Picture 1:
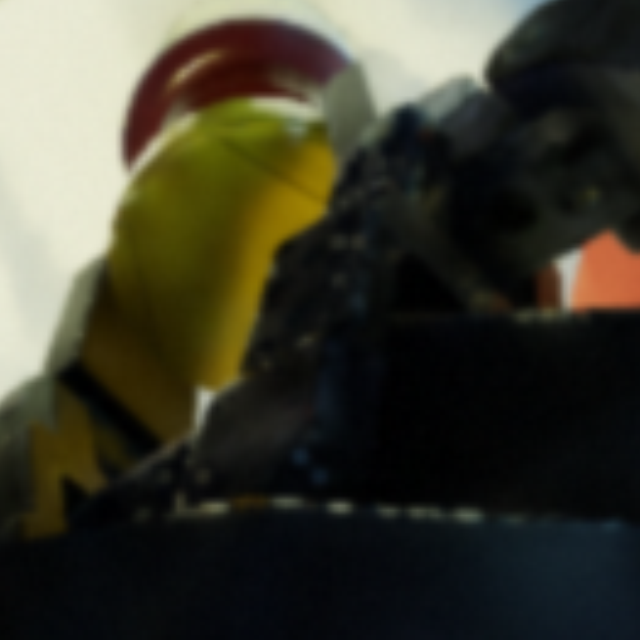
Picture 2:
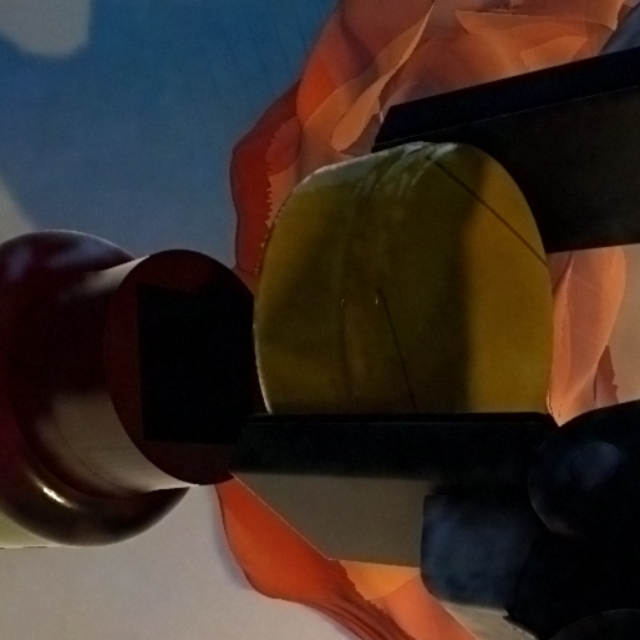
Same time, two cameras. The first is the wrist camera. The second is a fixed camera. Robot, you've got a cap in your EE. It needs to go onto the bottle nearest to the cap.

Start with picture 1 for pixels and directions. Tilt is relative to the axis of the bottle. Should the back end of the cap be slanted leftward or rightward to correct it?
It should be slanted leftward.

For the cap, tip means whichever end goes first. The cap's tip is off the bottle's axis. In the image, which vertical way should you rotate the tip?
Down

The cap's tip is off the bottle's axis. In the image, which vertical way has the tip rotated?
Up
